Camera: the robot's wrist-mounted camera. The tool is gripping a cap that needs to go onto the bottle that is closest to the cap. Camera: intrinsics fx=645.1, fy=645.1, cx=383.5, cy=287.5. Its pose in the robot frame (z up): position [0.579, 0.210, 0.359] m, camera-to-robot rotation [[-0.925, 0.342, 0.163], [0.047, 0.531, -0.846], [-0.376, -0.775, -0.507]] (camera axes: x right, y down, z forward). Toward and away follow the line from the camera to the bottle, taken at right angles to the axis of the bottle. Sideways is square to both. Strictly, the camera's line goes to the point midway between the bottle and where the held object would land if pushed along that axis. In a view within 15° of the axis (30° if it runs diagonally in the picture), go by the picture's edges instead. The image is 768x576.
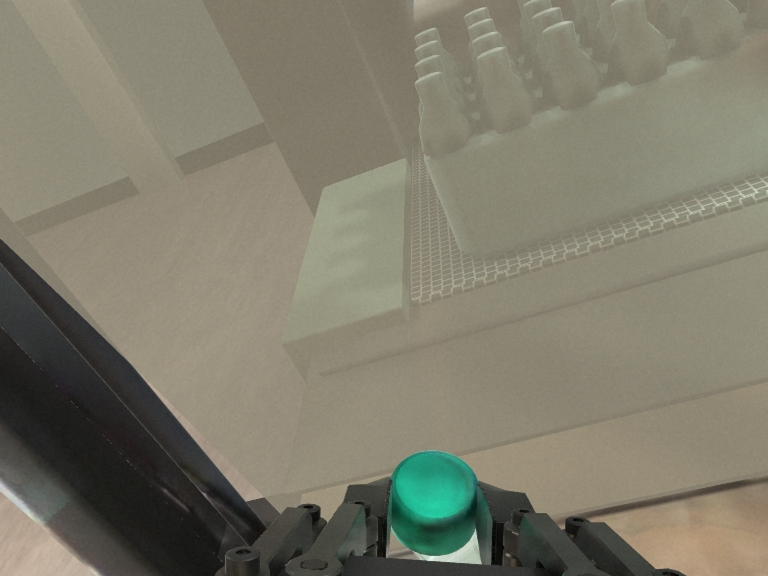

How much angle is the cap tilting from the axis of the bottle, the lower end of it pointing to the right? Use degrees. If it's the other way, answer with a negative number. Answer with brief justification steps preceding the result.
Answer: Lower end at [432, 515]
10 mm back along its center line: [433, 498]
If it were straight, that would be at [422, 498]
The difference has a component of 9.8 px to the right
At about 2.96 px/mm, that's 9.8 / 2.96 = 3.3 mm
Its rear end leans asin(3.3 / 10) = 19° that way, so its lower end points to the left
=> -19
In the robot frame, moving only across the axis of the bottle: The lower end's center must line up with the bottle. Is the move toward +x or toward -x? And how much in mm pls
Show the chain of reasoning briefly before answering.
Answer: Move to the right ≈ 0.5 mm, along [-0.95, -0.31, 0.00]
Move further from the camera ≈ -3.6 mm, along [0.31, -0.95, 0.00]
x: 0.5 × -0.95 + -3.6 × 0.31 = -1.6 mm
=> 1.6 mm -x
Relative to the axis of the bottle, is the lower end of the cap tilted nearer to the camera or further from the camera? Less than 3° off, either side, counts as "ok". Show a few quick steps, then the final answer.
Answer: Lower end at [432, 515]
10 mm back along its center line: [433, 498]
If it were straight, that would be at [422, 498]
The difference has a component of 4.3 px nearer to the camera
At about 2.3 px/mm, that's 4.3 / 2.3 = 1.9 mm
Its rear end leans asin(1.9 / 10) = 11° that way, so its lower end points further from the camera
=> Further
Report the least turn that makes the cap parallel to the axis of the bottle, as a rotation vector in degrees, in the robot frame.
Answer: [5, 22, 0]
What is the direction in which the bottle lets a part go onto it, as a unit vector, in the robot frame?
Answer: [0.00, 0.00, -1.00]
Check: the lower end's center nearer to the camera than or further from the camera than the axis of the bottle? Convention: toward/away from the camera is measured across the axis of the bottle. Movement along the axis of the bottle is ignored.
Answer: Further
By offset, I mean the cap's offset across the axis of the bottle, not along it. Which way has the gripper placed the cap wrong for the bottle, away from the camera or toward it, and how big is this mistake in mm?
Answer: Away from the camera, 3.6 mm.
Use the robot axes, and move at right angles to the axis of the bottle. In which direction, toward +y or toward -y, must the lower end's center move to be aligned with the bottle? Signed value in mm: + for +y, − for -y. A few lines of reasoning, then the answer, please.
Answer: Move to the right ≈ 0.5 mm, along [-0.95, -0.31, 0.00]
Move further from the camera ≈ -3.6 mm, along [0.31, -0.95, 0.00]
y: 0.5 × -0.31 + -3.6 × -0.95 = 3.3 mm
=> 3.3
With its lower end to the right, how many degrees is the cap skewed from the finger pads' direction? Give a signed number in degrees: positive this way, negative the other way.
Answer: 0
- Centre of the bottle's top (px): [445, 535]
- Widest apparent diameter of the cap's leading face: 89 px
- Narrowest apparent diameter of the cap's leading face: 77 px
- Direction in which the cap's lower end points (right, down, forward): [0.00, 0.80, 0.60]
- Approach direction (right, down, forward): [0.38, 0.78, 0.51]
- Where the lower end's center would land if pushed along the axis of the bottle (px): [439, 528]
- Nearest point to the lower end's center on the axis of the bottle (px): [437, 522]
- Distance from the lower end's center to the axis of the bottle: 3.6 mm
